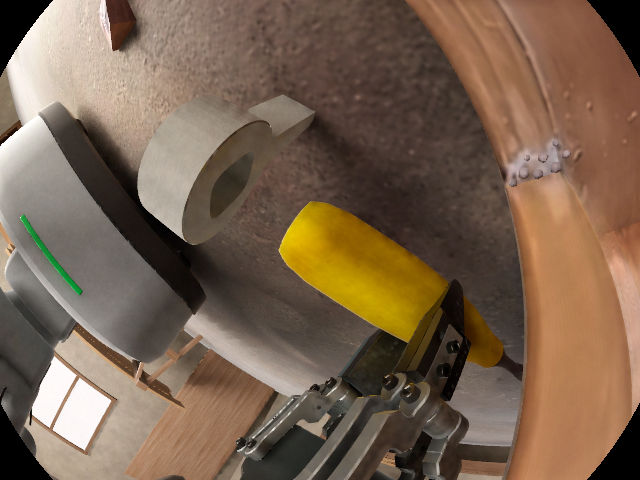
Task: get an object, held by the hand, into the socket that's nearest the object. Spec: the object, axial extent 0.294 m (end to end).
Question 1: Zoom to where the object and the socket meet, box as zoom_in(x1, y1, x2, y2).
zoom_in(160, 70, 530, 440)
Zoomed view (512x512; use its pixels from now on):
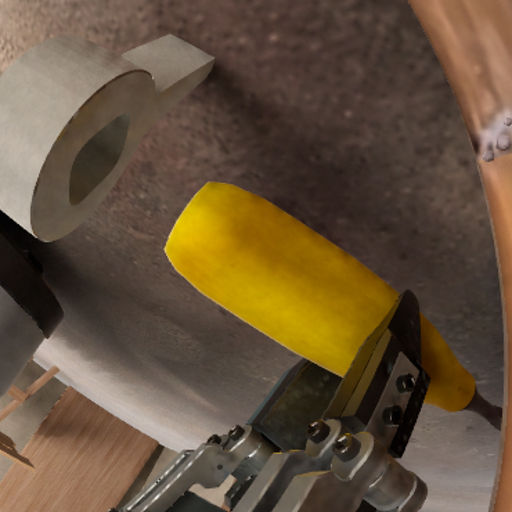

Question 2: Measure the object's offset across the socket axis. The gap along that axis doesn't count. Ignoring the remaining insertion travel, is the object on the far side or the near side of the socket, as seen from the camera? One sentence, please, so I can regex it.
It is on the near side.

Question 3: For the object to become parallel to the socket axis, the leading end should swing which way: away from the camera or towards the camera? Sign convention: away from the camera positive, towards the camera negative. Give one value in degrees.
0

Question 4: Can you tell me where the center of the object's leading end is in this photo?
[183, 214]

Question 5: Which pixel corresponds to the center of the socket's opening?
[99, 159]

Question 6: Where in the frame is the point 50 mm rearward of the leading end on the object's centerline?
[310, 296]

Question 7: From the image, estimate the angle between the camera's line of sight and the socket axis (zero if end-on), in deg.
69°

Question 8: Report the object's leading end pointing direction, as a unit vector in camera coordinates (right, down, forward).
[-0.84, -0.54, -0.06]

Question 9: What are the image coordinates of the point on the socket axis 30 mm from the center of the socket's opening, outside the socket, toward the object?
[171, 206]

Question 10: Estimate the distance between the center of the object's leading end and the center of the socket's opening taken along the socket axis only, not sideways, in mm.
34.9 mm

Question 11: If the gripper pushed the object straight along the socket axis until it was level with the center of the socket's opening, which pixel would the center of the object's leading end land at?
[95, 157]

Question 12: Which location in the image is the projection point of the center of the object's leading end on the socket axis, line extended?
[183, 214]
